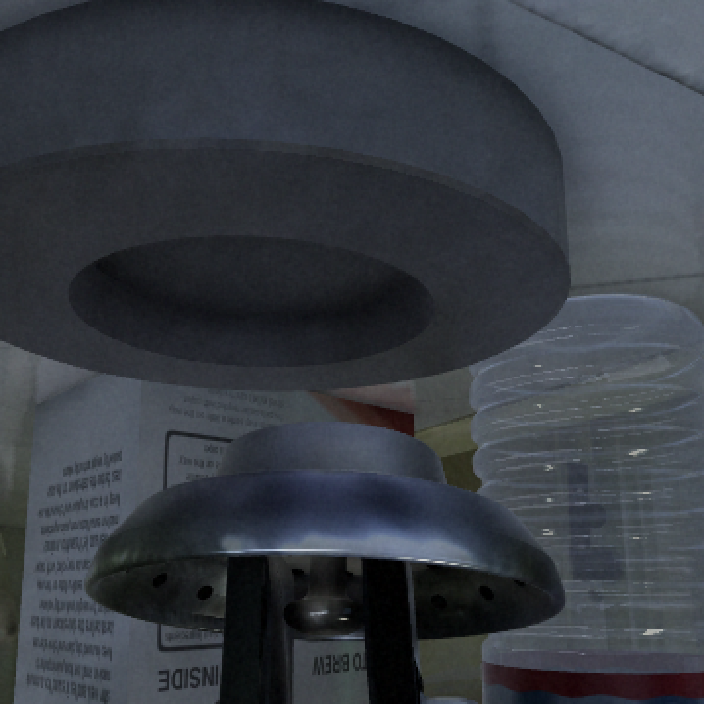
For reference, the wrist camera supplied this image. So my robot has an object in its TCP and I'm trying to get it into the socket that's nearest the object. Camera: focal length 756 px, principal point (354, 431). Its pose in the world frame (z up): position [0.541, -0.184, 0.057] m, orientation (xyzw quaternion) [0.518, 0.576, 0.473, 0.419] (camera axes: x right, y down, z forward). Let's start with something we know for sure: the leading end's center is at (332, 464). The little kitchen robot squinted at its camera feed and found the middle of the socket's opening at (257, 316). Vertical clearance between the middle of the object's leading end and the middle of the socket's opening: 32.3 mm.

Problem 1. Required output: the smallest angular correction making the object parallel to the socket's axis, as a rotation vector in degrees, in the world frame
[-3, 11, 0]
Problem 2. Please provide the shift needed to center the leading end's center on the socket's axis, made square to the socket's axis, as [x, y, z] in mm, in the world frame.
[11.4, -14.5, 0.0]
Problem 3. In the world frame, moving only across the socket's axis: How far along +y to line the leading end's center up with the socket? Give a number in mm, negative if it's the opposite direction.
-14.5
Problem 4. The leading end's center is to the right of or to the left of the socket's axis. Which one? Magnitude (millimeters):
right, 14.8 mm
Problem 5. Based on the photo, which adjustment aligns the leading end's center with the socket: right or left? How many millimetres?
left, 14.8 mm
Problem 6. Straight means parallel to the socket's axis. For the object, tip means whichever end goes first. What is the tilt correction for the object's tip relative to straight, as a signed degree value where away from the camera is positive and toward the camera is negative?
-11°
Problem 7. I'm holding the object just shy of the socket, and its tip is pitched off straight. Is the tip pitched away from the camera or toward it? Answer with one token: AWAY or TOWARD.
AWAY
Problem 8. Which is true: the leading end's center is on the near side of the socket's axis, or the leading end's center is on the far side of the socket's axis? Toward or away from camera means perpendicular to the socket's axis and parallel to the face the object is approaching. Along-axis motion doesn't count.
near side
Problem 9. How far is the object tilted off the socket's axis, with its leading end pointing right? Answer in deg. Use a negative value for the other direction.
3
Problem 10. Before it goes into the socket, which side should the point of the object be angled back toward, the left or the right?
It should be angled back toward the left.
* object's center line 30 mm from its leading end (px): (325, 630)
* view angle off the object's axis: 69°
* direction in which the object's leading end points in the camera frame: [0.02, -0.92, 0.39]
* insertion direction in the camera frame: [-0.01, -0.98, 0.20]
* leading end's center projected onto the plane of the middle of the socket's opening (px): (332, 298)
